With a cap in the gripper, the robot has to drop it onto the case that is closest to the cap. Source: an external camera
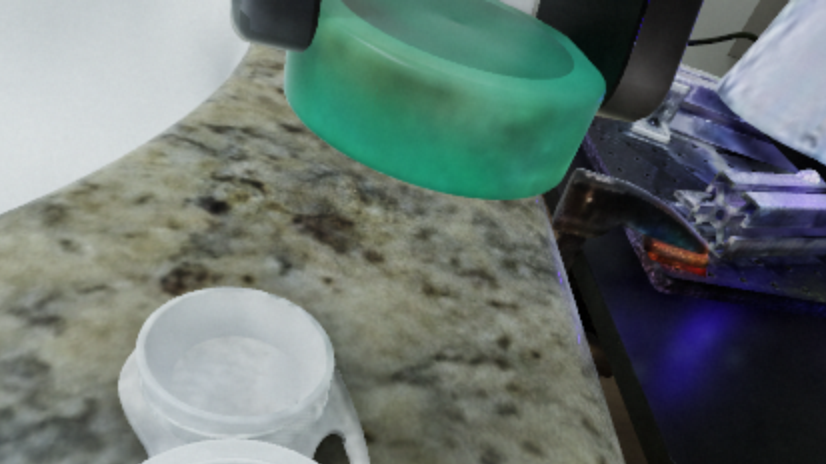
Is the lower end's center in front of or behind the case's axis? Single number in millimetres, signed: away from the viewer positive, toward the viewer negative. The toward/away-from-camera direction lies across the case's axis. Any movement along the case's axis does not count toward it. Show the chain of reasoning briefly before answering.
Lower end at (429, 120), case at (239, 347)
Gap along the axis ≈ 33.0 mm
Pushed straight on, it lands at (368, 346)
Its miss has a component of 23.7 px away from the viewer
Scale that way ≈ 4.78 px/mm
Offset = 23.7 / 4.78 = 5.0 mm
Answer: 5.0
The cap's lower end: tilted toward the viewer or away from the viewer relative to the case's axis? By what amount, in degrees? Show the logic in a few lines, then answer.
Lower end at (429, 120)
10 mm back along its center line: (461, 10)
If it were straight, that would be at (459, 10)
The difference has a component of 0.5 px away from the viewer
At about 3.43 px/mm, that's 0.5 / 3.43 = 0.1 mm
Its rear end leans asin(0.1 / 10) = 1° that way, so its lower end points toward the viewer
Answer: 1° toward
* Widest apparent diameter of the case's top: 200 px
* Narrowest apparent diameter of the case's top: 136 px
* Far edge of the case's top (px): (255, 287)
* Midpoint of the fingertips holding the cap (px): (432, 77)
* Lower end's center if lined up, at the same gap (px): (248, 98)
